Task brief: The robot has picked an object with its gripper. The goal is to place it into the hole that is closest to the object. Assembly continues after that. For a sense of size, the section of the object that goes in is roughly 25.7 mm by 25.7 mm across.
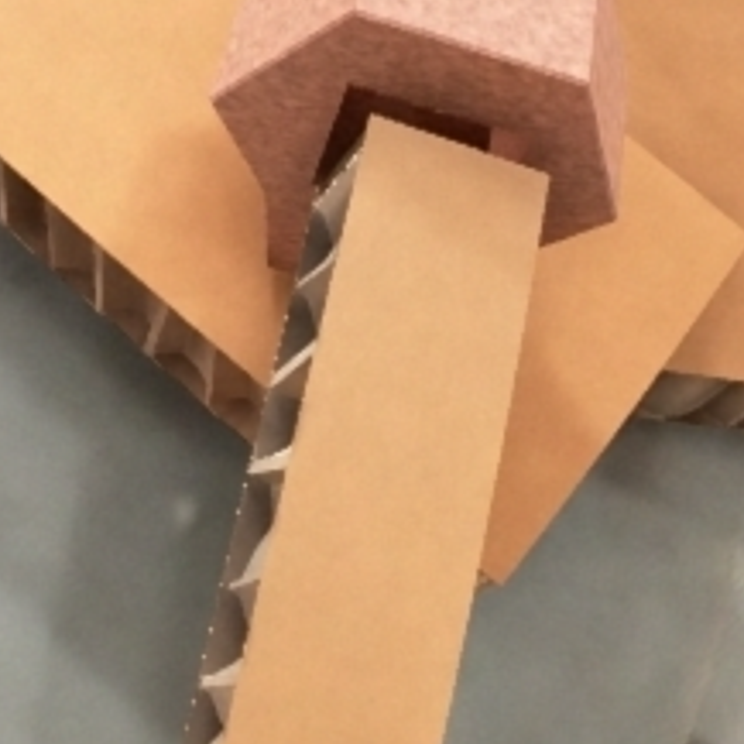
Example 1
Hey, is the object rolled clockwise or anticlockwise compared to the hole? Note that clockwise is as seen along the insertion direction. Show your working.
Across its leading end, its midline runs from [343, 149] to [511, 205]
Matched to the hole, that would run from [341, 153] to [514, 202]
So it's rolled about 6° clockwise
Answer: clockwise
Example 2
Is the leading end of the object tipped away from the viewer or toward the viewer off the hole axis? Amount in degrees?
toward, 10 degrees
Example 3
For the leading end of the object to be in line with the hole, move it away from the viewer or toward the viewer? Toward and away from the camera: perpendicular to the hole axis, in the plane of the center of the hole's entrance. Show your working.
Leading end at [429, 177], hole at [416, 162]
Gap along the axis ≈ 4.1 mm
Pushed straight in, it lands at [433, 154]
Its miss has a component of 10.7 px toward the viewer
Scale that way ≈ 4.06 px/mm
Offset = 10.7 / 4.06 = 2.6 mm
Answer: away
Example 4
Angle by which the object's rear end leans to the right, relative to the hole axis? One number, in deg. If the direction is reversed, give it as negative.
-1
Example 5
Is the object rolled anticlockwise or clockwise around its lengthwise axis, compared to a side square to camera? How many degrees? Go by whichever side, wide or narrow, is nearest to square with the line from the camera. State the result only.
clockwise, 15 degrees
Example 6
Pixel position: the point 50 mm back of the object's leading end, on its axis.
[353, 526]
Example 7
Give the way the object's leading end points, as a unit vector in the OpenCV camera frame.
[0.21, -0.92, 0.32]
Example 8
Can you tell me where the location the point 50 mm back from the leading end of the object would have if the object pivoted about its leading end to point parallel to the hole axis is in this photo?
[362, 511]
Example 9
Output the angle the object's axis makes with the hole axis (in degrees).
10 degrees
